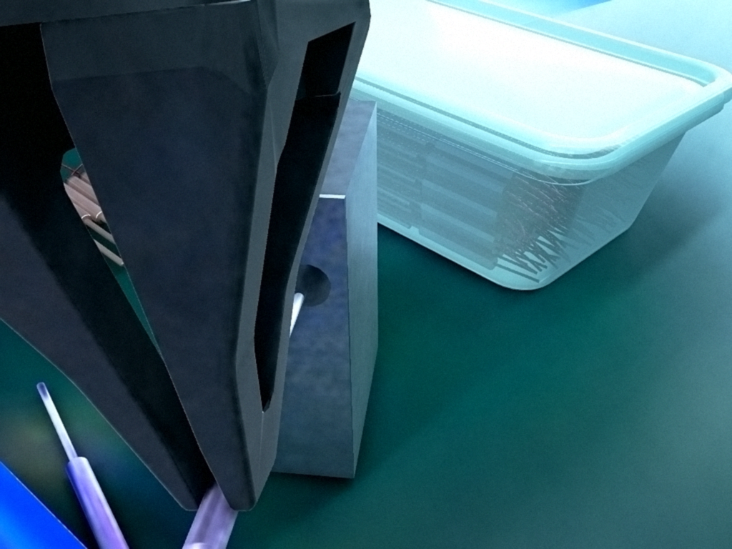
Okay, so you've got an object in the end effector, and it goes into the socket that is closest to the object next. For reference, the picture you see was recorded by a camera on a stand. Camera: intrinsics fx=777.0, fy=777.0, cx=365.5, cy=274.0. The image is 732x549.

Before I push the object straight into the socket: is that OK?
Yes. It's lined up and straight, so push it straight in.
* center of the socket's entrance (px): [306, 285]
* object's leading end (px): [299, 296]
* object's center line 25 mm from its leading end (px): [274, 364]
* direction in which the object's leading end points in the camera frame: [0.12, -0.51, 0.85]
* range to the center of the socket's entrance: 18.1 cm
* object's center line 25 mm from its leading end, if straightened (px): [274, 366]
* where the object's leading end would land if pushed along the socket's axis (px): [305, 279]
